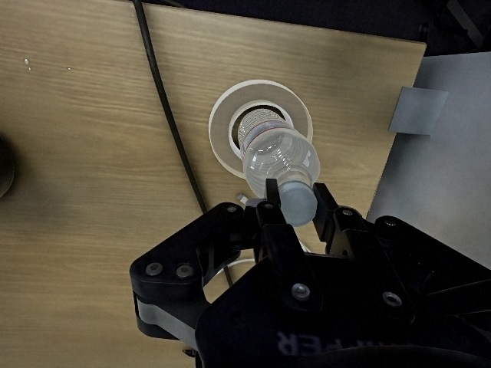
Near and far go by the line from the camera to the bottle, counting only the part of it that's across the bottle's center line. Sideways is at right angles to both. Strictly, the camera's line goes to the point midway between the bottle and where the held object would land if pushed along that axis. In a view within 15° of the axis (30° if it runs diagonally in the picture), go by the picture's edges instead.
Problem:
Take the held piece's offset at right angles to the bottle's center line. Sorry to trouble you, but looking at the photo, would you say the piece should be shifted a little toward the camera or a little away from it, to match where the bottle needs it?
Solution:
toward
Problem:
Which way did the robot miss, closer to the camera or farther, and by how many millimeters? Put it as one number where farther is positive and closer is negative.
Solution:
+2 mm
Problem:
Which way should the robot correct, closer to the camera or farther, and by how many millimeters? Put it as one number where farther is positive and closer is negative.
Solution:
-2 mm
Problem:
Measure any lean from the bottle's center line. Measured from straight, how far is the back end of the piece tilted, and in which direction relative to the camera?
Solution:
10°, toward the camera
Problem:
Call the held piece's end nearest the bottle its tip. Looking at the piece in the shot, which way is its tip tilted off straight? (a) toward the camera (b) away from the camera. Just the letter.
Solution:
b
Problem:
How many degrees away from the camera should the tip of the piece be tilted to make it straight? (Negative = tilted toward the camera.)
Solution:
-10°
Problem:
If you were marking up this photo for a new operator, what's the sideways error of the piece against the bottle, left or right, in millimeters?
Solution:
Left, 4 mm
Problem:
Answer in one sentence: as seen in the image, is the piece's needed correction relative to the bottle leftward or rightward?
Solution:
Its needed correction is rightward.
